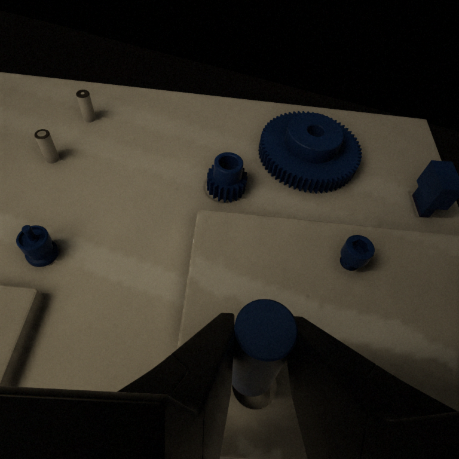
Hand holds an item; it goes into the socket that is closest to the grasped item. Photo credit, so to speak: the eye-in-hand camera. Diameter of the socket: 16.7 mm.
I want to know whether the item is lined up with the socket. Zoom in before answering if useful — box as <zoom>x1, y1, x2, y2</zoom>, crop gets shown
<zoom>190, 300, 340, 450</zoom>
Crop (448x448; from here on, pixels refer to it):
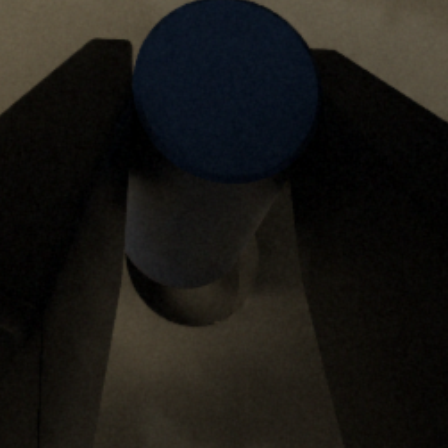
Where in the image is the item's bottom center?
(182, 217)
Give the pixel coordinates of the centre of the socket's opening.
(192, 252)
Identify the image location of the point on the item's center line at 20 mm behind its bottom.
(197, 174)
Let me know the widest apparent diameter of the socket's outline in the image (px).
142
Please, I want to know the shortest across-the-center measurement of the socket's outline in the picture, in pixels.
129
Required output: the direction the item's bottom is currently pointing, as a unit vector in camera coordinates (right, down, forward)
[-0.03, 0.55, 0.83]
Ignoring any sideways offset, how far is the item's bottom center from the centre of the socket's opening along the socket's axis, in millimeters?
Can't tell exactly from nearly end-on: roughly 0 to 12 mm. A look from the side would settle it.
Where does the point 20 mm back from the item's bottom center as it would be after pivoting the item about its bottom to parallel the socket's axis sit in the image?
(206, 171)
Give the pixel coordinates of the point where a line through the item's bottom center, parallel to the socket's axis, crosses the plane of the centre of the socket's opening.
(173, 235)
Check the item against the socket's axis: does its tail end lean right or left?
left
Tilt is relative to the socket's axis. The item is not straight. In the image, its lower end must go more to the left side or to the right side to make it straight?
left
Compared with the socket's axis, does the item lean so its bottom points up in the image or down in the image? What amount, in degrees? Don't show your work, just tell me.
1° up
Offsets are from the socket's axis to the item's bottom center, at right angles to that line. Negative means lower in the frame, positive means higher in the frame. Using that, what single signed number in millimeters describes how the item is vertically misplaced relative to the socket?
+2.0 mm
